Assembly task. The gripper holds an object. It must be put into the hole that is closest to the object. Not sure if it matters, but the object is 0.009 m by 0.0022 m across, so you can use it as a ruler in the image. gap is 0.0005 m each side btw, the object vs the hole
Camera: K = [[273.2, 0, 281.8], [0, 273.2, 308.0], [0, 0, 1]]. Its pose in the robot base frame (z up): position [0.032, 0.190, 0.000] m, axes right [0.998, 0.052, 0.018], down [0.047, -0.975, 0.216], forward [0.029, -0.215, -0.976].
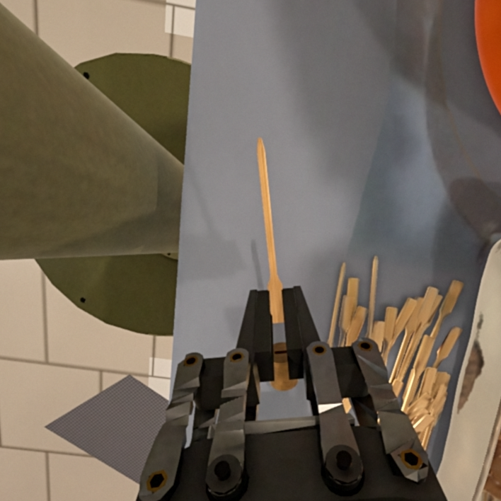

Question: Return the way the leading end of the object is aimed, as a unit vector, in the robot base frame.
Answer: [0.13, -0.93, -0.35]

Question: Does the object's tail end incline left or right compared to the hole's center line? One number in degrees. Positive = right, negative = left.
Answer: 0

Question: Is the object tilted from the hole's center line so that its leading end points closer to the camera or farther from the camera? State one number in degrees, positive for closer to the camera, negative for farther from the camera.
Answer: 0

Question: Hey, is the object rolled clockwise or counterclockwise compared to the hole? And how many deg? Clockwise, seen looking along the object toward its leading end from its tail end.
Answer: Unclear from this view: probably between 12° clockwise and 16° counterclockwise. A closer look or another angle would help.

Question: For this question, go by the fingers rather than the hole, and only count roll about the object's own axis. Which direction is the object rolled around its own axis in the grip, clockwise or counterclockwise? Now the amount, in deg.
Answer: Unclear from this view: probably between 10° clockwise and 18° counterclockwise. I'd look again from closer, or from another side.

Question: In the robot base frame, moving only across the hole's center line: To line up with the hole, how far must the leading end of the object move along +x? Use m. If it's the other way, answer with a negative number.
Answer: 0.0000

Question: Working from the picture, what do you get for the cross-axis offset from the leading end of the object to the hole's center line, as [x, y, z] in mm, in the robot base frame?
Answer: [0.0, -0.7, 1.8]

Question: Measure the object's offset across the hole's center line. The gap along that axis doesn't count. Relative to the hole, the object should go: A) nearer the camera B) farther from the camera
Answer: A

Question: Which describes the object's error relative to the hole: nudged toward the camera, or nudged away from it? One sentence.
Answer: It's nudged away from the camera.

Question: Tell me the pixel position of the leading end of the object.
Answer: (278, 321)

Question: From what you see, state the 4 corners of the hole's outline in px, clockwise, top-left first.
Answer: (274, 351), (288, 350), (288, 353), (274, 354)

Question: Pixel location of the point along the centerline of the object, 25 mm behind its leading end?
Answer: (275, 289)

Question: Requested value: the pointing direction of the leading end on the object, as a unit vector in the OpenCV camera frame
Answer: [0.08, 0.83, 0.55]

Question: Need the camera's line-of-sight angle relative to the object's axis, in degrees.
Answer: 54

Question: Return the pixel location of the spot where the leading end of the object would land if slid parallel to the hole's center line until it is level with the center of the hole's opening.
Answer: (281, 350)

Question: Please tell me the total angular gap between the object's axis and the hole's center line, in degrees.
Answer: 0
